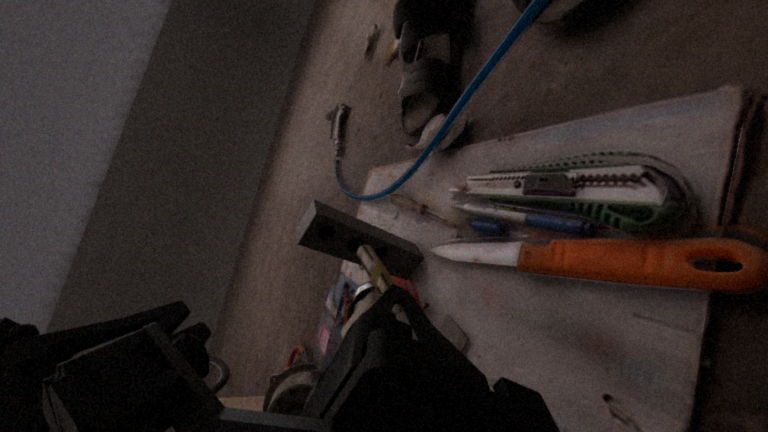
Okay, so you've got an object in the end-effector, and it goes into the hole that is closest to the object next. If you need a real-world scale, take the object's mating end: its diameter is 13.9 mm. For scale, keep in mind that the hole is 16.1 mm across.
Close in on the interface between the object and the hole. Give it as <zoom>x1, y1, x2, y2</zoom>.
<zoom>310, 190, 410, 290</zoom>
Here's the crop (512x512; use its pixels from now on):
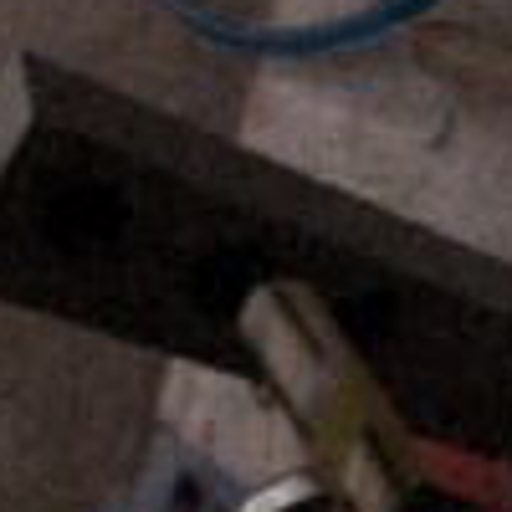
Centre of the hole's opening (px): (232, 277)
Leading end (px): (265, 294)
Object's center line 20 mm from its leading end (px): (314, 372)
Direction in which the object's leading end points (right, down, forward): [-0.45, -0.53, 0.72]
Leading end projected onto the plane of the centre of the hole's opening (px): (246, 248)
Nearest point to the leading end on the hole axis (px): (250, 324)
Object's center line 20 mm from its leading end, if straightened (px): (296, 368)
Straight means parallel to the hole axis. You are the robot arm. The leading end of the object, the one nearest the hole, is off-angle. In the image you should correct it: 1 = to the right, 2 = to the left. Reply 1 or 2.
1
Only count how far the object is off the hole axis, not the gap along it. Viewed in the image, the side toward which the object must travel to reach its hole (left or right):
Left
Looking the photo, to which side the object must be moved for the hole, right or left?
Left
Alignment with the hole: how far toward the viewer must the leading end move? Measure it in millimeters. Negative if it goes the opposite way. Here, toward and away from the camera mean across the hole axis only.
-5
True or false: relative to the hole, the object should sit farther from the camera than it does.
True
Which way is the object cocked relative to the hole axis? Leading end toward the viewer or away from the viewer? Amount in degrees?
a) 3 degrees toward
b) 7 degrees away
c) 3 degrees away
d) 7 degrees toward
d
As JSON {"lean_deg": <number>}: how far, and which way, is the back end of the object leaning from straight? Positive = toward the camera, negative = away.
{"lean_deg": -7}
